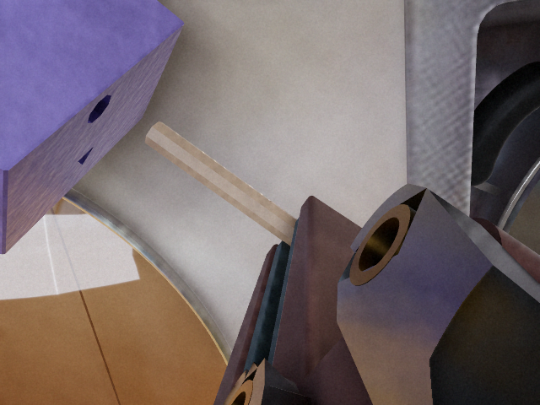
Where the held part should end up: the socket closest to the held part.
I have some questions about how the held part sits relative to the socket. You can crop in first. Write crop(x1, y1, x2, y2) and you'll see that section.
crop(20, 40, 210, 230)
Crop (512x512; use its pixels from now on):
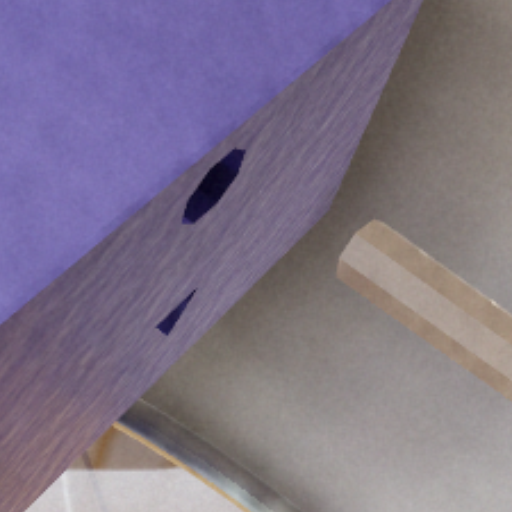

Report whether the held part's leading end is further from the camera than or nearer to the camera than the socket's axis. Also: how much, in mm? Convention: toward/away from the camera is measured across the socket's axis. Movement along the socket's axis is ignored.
Nearer, 3 mm

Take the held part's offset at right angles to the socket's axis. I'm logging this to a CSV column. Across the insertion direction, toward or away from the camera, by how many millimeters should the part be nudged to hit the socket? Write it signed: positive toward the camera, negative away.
-3

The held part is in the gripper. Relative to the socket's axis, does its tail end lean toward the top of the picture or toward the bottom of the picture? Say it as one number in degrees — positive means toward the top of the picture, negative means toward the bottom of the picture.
+0.7

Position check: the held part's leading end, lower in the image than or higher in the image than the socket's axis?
Higher

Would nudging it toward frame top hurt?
Yes

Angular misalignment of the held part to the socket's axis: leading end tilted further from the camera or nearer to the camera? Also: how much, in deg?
Further, 13.1°

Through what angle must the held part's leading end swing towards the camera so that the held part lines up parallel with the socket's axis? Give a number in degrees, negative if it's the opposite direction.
+13.1

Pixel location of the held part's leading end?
(360, 249)

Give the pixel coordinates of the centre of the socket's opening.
(213, 186)

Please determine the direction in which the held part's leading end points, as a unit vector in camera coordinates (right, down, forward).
[-0.81, -0.58, 0.04]

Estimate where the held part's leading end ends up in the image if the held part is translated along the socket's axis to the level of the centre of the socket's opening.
(229, 153)
